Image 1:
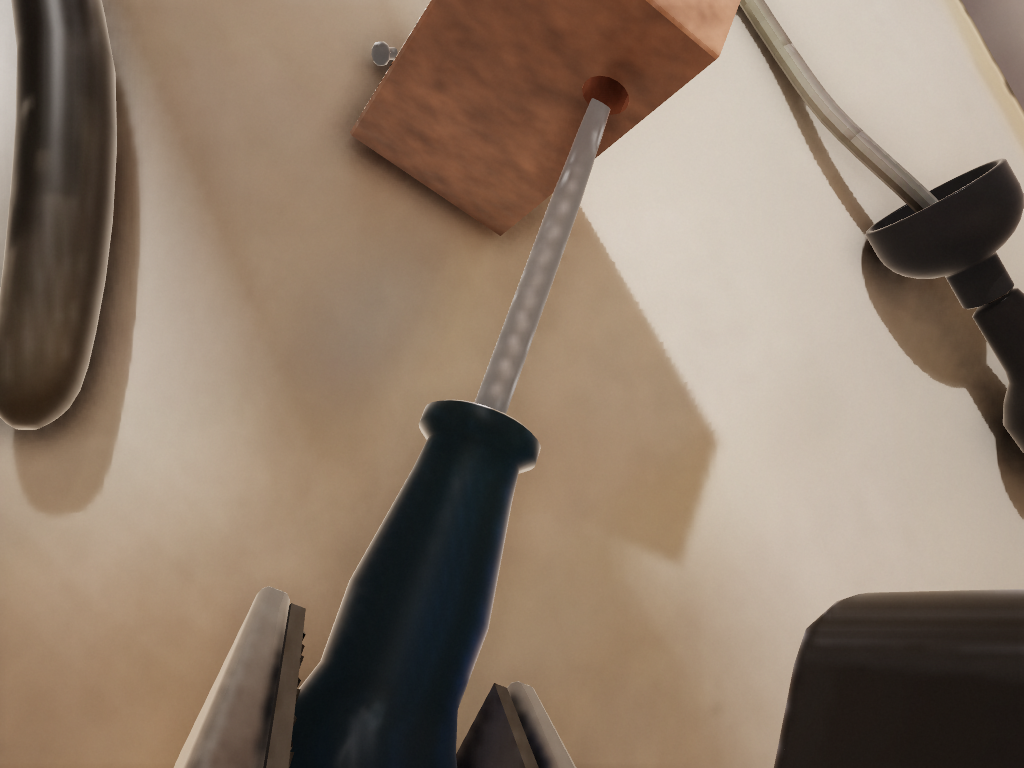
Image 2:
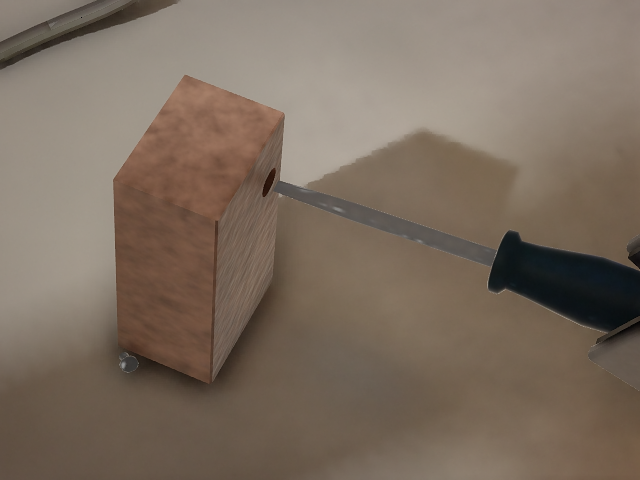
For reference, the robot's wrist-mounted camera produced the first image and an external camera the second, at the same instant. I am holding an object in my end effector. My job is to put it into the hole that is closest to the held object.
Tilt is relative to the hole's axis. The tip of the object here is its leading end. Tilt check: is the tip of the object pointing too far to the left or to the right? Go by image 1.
left
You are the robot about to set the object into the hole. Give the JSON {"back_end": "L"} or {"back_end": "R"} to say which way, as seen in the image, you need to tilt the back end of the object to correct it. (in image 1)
{"back_end": "L"}
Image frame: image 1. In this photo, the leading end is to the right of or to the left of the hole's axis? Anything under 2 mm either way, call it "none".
none
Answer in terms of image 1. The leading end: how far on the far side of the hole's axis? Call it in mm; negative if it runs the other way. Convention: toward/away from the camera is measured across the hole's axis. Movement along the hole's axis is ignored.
0.0
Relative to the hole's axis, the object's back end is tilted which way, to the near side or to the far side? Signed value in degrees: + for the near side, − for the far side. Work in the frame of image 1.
0
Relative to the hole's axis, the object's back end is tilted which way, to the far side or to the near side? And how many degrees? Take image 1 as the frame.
0 degrees
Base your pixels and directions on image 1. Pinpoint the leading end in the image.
[601, 103]
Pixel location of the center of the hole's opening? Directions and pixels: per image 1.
[605, 95]
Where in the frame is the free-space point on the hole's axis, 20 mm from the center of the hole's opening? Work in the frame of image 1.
[569, 177]
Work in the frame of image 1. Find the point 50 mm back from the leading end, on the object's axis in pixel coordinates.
[515, 337]
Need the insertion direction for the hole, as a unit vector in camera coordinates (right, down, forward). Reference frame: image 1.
[0.36, -0.84, 0.40]
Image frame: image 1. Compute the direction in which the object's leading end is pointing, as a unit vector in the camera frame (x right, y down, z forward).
[0.31, -0.87, 0.39]
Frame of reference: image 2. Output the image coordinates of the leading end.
[275, 185]
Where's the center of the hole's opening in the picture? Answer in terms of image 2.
[269, 182]
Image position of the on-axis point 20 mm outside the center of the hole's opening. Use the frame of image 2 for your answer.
[333, 208]
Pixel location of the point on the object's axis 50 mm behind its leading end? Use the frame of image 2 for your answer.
[443, 242]
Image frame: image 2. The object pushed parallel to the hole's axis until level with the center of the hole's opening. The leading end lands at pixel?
[268, 182]
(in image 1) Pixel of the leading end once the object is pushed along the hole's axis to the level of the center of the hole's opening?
[604, 95]
